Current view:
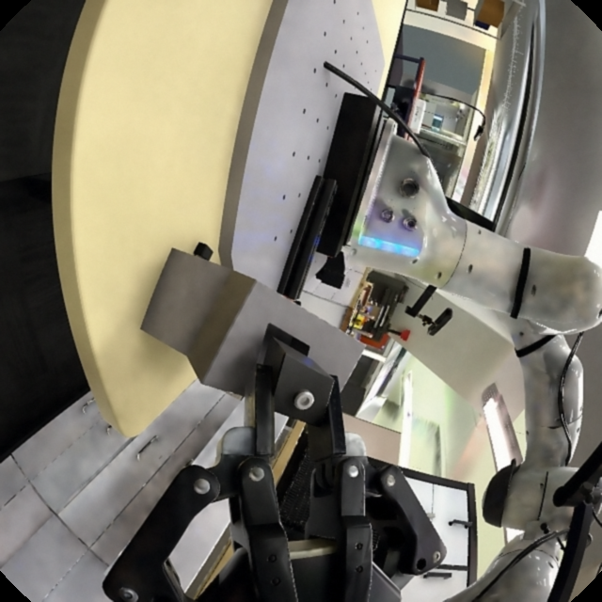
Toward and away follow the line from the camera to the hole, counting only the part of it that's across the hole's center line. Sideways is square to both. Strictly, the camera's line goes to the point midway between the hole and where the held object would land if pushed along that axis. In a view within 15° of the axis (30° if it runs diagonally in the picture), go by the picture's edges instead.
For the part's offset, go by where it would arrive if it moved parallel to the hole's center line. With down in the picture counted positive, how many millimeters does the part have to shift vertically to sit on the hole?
-2.1 mm

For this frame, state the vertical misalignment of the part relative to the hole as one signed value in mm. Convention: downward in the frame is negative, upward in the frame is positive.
-2.1 mm

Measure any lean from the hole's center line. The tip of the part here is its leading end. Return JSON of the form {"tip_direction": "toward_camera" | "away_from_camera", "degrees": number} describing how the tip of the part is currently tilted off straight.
{"tip_direction": "away_from_camera", "degrees": 16}
